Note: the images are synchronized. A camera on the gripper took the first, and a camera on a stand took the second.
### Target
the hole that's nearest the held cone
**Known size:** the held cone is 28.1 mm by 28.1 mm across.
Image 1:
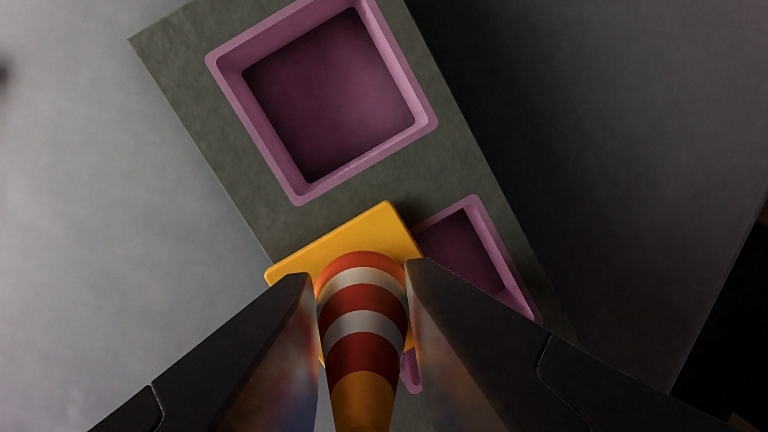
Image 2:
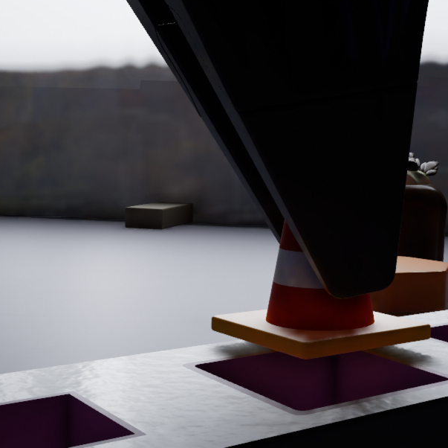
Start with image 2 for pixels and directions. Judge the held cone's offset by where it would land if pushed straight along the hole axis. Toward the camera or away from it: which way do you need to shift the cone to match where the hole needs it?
Toward
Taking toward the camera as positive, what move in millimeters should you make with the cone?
16.4 mm
